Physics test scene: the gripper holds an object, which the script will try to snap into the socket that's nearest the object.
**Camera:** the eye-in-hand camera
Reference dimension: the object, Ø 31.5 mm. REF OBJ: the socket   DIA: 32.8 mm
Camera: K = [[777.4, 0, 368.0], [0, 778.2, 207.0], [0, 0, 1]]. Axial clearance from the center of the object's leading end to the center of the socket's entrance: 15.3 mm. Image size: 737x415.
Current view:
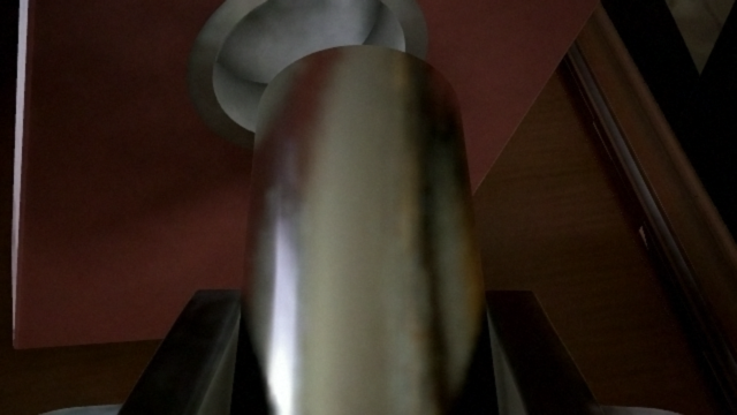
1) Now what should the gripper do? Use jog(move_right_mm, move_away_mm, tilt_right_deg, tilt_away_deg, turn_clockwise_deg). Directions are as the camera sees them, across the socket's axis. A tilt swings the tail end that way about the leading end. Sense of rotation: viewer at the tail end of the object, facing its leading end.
jog(-4.1, 0.2, 15, 4, 0)
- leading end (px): (359, 124)
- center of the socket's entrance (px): (311, 69)
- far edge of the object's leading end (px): (379, 187)
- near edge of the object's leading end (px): (334, 47)
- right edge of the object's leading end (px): (460, 105)
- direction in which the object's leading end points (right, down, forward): [-0.02, -0.79, 0.62]
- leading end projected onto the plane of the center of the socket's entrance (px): (334, 59)
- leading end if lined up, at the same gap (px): (335, 134)
